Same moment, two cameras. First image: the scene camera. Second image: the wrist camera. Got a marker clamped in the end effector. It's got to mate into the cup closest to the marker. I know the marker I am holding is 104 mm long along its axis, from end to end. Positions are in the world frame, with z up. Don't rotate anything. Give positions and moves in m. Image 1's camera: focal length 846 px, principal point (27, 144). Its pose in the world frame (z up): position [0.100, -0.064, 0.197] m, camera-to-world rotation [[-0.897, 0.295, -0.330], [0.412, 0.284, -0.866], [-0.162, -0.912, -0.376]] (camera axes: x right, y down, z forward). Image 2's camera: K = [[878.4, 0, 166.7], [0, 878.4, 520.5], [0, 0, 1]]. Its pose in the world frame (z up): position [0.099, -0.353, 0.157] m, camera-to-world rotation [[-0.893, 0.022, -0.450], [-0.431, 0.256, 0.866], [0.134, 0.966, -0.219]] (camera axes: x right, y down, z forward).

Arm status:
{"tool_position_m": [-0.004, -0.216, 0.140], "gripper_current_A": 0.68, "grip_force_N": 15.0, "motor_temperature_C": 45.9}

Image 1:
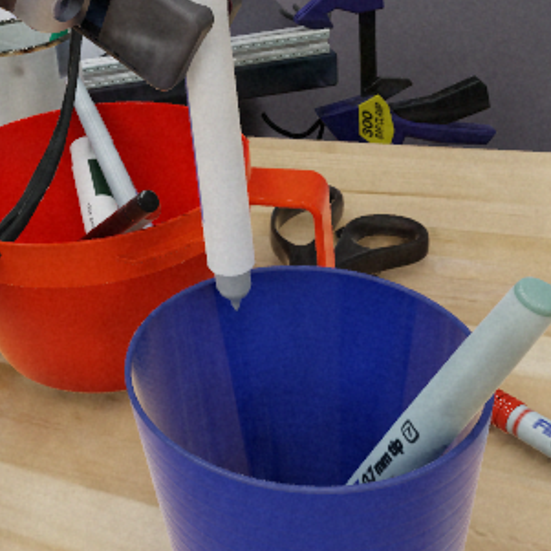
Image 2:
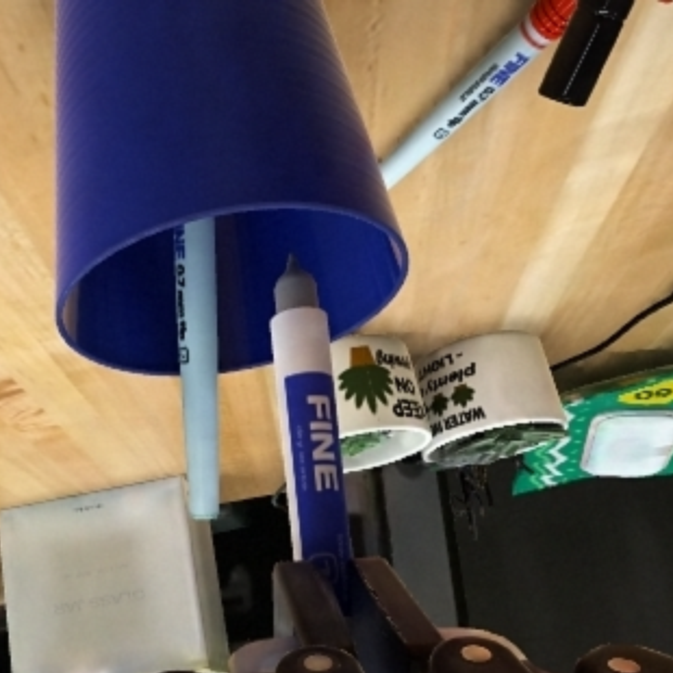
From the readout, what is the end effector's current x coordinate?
-0.004

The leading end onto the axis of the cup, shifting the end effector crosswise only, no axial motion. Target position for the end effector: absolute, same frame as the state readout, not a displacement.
[-0.003, -0.192, 0.140]
